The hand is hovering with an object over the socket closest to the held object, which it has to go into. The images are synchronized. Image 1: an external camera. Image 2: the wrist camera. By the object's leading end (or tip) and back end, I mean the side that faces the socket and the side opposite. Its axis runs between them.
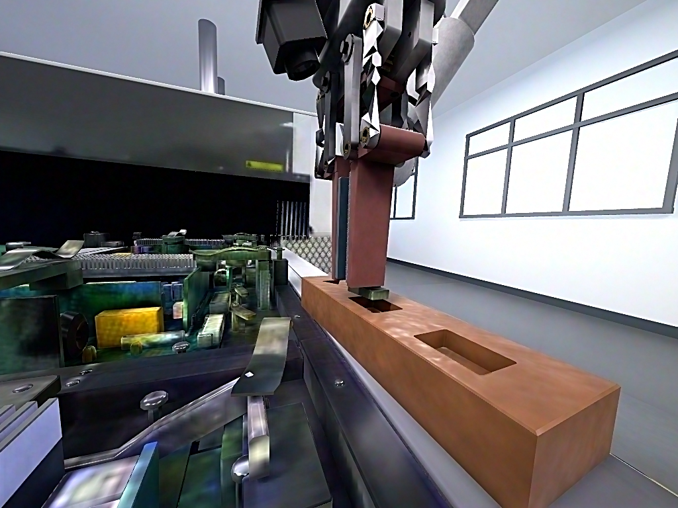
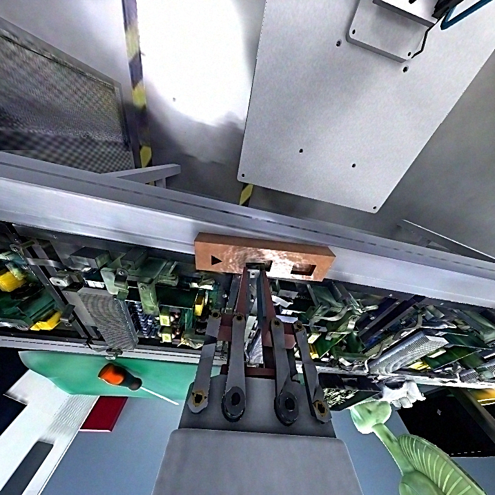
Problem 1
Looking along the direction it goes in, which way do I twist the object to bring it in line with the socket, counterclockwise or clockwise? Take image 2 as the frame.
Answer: Twist it 7.5° clockwise.
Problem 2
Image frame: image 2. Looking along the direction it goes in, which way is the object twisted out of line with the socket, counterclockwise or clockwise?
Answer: It's twisted 7.5° counterclockwise out of line.
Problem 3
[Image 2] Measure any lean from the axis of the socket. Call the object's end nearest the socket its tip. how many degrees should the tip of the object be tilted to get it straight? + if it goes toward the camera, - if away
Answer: +3.7°
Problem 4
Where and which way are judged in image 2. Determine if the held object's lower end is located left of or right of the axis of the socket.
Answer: left
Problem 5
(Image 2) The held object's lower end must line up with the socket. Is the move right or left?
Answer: right
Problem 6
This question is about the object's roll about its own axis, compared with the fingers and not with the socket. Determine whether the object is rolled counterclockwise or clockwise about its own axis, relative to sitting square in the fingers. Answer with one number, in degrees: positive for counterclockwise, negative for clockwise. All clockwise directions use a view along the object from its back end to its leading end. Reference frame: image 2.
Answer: 10.6
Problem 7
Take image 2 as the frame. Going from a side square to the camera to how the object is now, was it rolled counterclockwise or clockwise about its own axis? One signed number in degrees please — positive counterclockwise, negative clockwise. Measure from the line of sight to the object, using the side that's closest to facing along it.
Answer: -4.0
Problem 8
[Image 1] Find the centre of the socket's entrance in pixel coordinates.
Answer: (373, 302)
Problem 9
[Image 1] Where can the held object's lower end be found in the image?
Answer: (367, 294)
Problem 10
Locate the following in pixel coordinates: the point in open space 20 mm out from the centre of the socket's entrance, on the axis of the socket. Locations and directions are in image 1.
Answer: (375, 268)
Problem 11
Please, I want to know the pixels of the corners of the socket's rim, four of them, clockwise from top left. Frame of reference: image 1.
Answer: (347, 297), (373, 294), (404, 309), (374, 313)
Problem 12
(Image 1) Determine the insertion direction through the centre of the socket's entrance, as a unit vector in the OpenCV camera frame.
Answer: [-0.03, 0.99, 0.11]
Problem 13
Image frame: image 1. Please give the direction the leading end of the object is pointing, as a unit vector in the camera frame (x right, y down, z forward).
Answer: [-0.08, 0.99, 0.06]
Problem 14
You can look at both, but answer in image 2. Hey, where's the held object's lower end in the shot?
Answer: (255, 266)
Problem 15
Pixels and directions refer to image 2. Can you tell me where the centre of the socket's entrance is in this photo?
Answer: (260, 265)
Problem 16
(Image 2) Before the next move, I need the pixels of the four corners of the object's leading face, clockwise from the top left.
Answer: (245, 262), (264, 262), (264, 271), (245, 270)
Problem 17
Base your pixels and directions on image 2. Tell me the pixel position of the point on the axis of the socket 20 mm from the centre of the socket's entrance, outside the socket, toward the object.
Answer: (261, 276)
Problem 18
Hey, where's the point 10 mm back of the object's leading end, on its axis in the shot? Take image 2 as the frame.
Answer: (255, 271)
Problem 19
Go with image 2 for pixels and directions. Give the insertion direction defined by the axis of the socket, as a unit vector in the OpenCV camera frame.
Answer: [0.00, -0.54, 0.84]
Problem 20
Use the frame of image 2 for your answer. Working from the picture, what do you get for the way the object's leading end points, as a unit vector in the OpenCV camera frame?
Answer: [0.01, -0.49, 0.87]
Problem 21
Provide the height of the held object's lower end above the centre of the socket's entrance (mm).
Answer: 3.4
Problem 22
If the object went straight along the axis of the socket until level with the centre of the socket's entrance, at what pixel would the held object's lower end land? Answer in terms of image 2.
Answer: (255, 265)
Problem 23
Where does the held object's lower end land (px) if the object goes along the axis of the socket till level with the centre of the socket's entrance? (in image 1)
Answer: (367, 299)
